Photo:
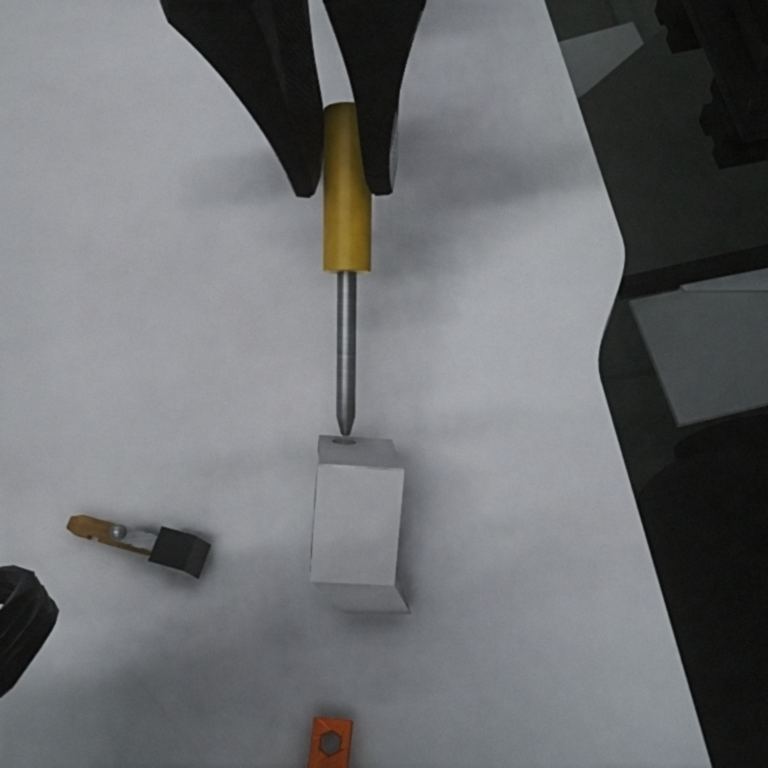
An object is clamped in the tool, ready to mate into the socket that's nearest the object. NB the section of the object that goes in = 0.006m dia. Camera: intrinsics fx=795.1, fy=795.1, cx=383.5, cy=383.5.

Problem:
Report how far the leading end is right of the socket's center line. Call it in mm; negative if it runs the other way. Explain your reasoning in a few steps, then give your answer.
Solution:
Leading end at (345, 435), socket at (344, 441)
Gap along the axis ≈ 1.7 mm
Pushed straight in, it lands at (345, 440)
Its miss has a component of 0.8 px right
Scale that way ≈ 3.19 px/mm
Offset = 0.8 / 3.19 = 0.3 mm
Final answer: +0.3
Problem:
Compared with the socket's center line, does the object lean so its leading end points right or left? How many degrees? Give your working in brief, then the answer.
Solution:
Leading end at (345, 435)
50 mm back along its center line: (346, 275)
If it were straight, that would be at (357, 275)
The difference has a component of 10.8 px left
At about 3.25 px/mm, that's 10.8 / 3.25 = 3.3 mm
Its rear end leans asin(3.3 / 50) = 4° that way, so its leading end points right
Final answer: 4° right
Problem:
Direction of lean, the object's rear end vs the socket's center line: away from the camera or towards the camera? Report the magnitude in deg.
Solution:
6° away
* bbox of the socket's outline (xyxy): [332, 439, 356, 444]
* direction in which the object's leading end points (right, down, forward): [-0.01, 1.00, 0.04]
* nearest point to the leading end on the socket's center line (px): (344, 436)
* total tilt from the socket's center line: 7°
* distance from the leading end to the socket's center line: 1.6 mm
